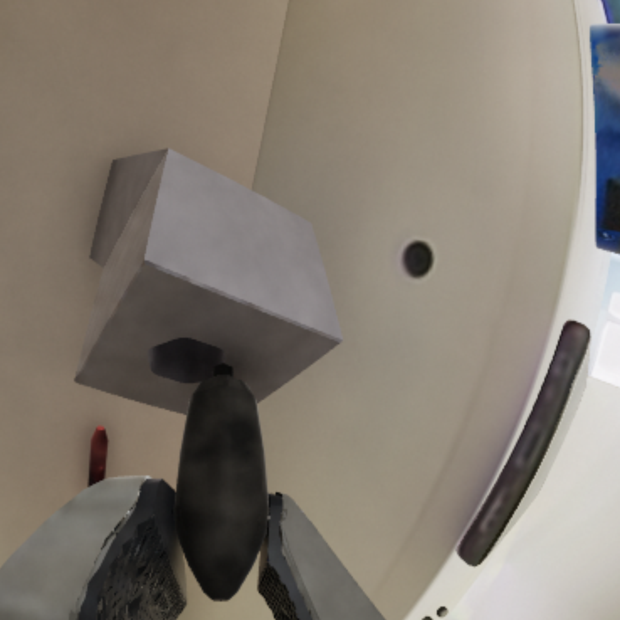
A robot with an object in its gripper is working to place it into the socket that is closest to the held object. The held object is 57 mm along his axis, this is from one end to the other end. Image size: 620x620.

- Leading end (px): [223, 370]
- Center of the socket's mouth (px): [186, 362]
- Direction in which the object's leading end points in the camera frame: [0.01, -0.57, 0.82]
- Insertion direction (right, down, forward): [-0.01, -0.71, 0.70]
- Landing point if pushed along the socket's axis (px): [223, 367]

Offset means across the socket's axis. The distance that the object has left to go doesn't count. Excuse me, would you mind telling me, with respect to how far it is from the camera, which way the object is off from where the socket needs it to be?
Too far from the camera

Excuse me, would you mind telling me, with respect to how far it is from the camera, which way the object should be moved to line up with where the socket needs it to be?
Nearer the camera

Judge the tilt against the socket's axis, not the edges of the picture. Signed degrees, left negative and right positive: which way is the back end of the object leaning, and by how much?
-2°

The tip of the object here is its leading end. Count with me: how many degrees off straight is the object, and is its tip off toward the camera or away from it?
10 degrees, away from the camera.

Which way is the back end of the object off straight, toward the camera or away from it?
Toward the camera, by 10°.
